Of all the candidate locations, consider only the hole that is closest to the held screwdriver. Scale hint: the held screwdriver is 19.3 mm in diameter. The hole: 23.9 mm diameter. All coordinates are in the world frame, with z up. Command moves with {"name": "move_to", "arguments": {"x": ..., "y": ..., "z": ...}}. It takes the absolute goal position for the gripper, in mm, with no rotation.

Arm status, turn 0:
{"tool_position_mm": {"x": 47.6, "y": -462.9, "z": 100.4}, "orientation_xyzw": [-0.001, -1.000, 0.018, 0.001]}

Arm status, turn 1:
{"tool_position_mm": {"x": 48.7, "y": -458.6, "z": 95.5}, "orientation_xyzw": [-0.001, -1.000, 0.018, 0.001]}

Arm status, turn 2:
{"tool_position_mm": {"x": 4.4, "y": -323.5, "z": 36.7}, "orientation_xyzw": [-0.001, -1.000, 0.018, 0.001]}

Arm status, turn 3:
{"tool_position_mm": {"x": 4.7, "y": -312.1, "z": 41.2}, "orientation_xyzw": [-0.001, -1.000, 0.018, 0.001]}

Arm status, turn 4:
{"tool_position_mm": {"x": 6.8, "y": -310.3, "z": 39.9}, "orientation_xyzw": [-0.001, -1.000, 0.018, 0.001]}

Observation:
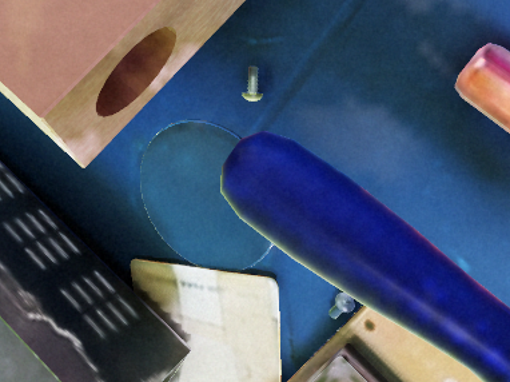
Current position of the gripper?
{"x": 6.8, "y": -310.3, "z": 39.9}
